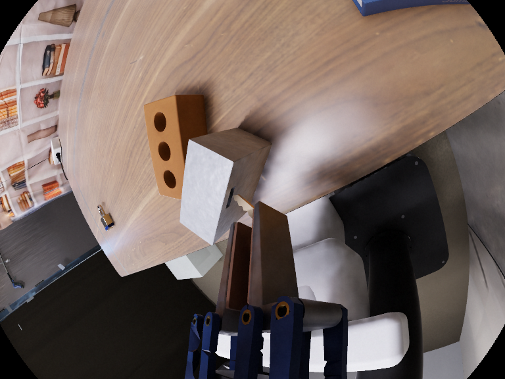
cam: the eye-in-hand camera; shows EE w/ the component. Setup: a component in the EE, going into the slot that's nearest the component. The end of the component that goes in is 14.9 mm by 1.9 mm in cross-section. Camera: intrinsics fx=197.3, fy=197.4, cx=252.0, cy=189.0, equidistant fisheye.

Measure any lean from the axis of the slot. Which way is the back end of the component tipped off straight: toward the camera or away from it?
The back end is tipped toward the camera.

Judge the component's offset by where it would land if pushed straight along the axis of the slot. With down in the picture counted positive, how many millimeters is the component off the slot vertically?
-3 mm

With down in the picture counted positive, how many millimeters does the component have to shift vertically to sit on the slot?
3 mm

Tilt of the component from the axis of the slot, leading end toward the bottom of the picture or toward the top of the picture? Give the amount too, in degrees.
10.7° up

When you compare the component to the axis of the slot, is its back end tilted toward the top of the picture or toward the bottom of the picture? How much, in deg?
10.7° down

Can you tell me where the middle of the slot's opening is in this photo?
[230, 197]

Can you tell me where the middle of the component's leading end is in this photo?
[234, 195]

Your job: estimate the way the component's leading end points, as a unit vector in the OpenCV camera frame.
[-0.71, -0.59, 0.39]

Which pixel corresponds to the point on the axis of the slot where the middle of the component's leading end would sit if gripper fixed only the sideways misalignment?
[231, 198]

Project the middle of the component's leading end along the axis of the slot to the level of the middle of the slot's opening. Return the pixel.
[232, 194]

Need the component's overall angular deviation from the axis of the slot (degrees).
12.9
